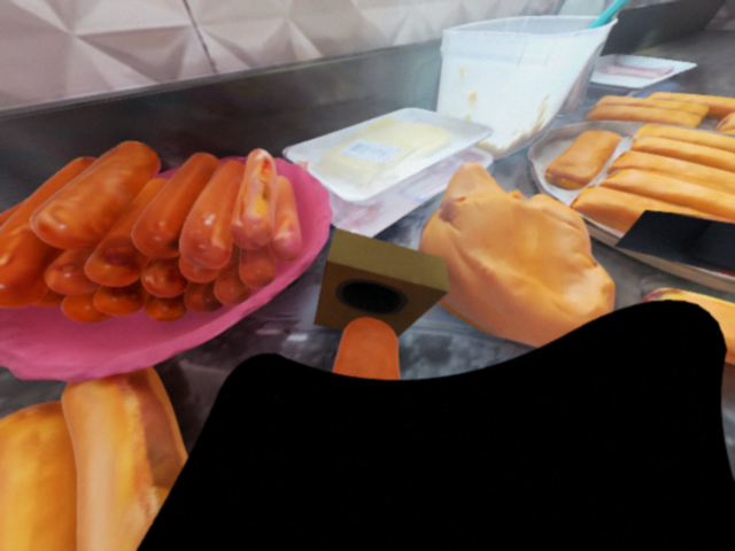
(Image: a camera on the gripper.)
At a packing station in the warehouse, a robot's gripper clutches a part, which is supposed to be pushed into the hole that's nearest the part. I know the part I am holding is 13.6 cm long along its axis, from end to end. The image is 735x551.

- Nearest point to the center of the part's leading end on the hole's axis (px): [369, 313]
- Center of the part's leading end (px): [370, 320]

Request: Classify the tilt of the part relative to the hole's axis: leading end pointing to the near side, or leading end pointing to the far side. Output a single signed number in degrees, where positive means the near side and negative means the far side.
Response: -1
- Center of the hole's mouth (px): [371, 298]
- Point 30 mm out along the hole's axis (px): [364, 365]
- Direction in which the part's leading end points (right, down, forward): [0.09, -0.78, 0.62]
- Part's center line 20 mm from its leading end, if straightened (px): [366, 364]
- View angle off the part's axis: 63°
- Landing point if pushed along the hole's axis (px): [371, 306]
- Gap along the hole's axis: 7.6 mm

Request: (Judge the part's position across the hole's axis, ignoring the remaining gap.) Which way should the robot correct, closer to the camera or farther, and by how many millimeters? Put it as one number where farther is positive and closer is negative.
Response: -7.0 mm

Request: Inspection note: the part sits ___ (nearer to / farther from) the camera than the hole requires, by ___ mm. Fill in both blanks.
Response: Farther from, 7.0 mm

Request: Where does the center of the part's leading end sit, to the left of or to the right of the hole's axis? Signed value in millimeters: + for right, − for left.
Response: 0.7
